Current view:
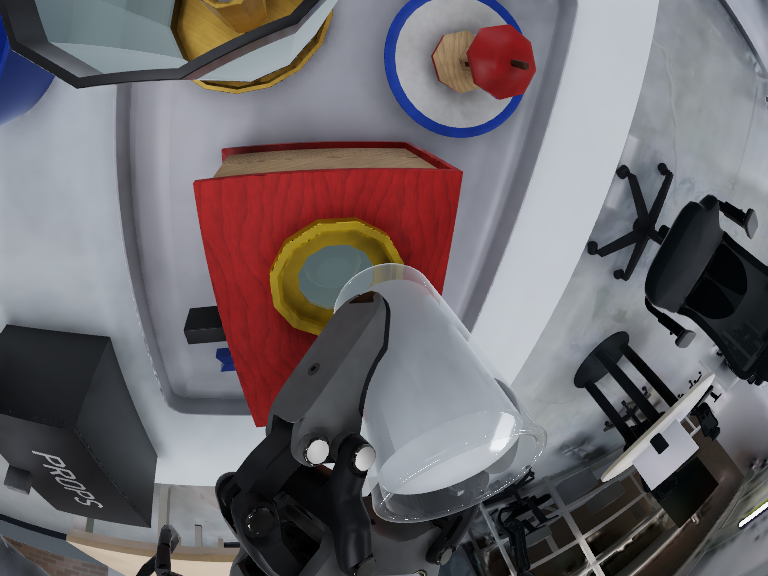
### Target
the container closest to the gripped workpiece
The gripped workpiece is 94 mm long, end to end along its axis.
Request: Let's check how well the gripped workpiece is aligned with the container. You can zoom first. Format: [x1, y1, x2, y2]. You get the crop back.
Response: [200, 130, 560, 490]
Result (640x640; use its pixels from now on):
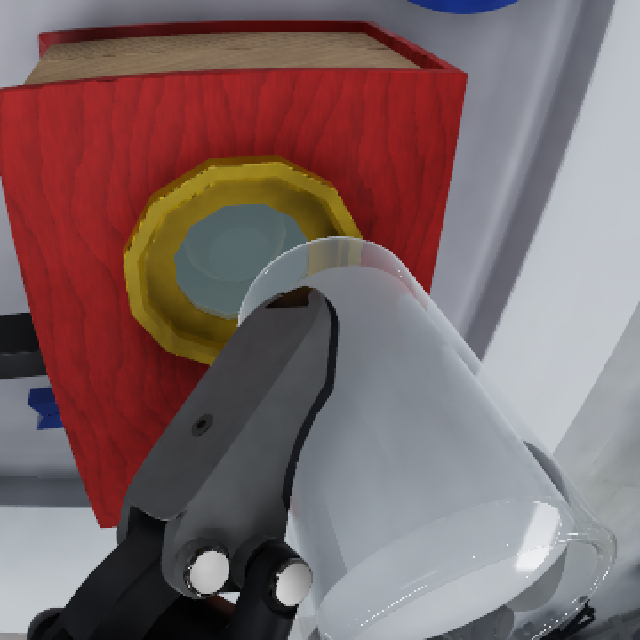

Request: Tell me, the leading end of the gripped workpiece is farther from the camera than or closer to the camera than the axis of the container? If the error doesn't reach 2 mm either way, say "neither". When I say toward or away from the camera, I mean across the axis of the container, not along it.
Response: Farther

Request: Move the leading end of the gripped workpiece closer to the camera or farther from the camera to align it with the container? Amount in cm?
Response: 1.64 cm closer

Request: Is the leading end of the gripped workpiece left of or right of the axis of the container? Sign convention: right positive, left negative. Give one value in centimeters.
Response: 1.63

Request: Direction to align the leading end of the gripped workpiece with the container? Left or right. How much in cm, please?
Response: 1.63 cm left

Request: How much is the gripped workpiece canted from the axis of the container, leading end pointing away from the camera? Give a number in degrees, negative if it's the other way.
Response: 1
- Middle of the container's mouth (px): (246, 275)
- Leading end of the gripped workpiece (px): (326, 312)
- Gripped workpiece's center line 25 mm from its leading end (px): (354, 373)
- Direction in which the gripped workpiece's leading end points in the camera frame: [-0.26, -0.53, 0.80]
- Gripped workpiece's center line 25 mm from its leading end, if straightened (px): (354, 374)
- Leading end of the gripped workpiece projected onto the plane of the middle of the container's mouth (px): (320, 300)
